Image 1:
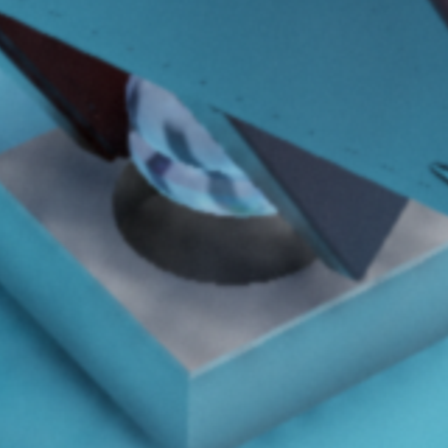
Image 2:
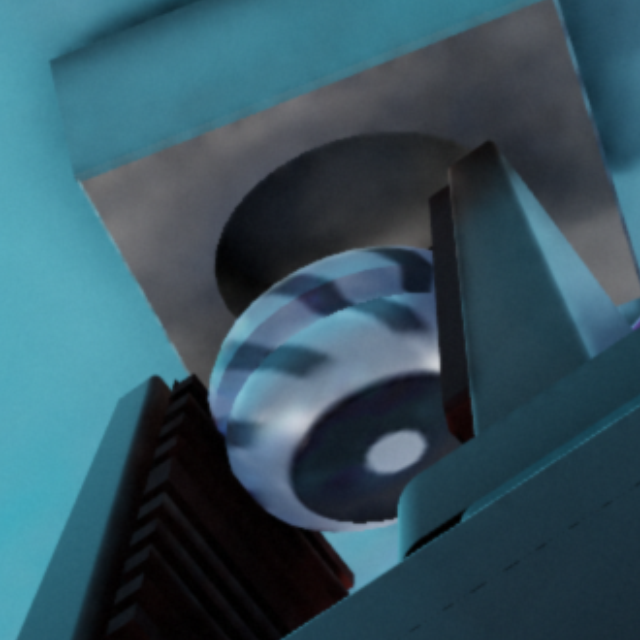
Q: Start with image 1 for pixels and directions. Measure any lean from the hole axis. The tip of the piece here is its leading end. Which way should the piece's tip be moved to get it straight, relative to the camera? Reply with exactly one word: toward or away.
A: away
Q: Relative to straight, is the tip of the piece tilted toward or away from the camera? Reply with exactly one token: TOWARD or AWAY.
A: TOWARD
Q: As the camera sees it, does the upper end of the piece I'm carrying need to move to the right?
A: Yes
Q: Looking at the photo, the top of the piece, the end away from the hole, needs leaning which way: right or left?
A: right
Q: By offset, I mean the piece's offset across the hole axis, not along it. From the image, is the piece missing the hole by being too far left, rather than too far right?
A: No
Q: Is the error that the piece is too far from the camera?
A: No
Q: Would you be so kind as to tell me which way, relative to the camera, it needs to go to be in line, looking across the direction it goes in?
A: Away from the camera
